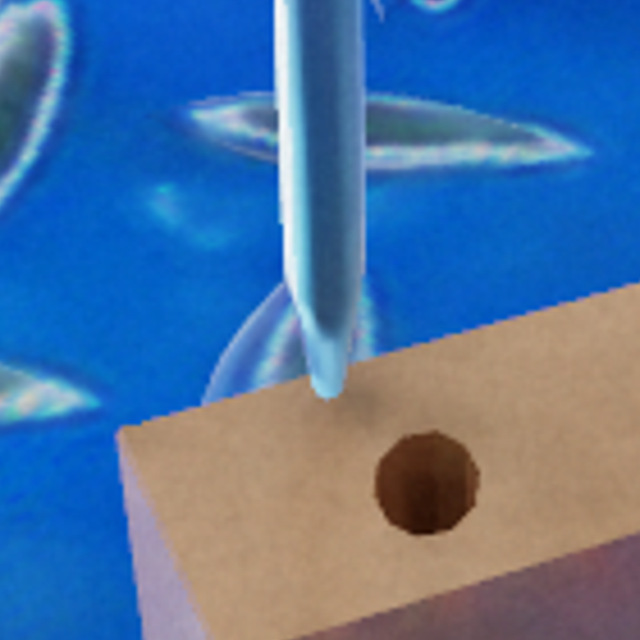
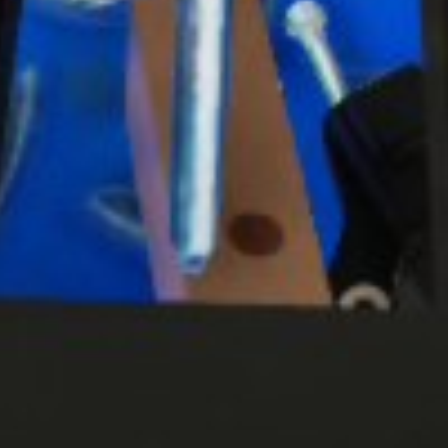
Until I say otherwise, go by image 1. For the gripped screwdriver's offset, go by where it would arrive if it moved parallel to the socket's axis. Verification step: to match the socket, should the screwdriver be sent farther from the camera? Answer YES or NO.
NO
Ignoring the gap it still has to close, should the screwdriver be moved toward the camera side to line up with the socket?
Yes
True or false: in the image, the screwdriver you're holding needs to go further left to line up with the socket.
False
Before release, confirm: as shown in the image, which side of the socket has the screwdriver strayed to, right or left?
Left
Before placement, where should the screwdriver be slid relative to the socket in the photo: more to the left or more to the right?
It should be slid more to the right.
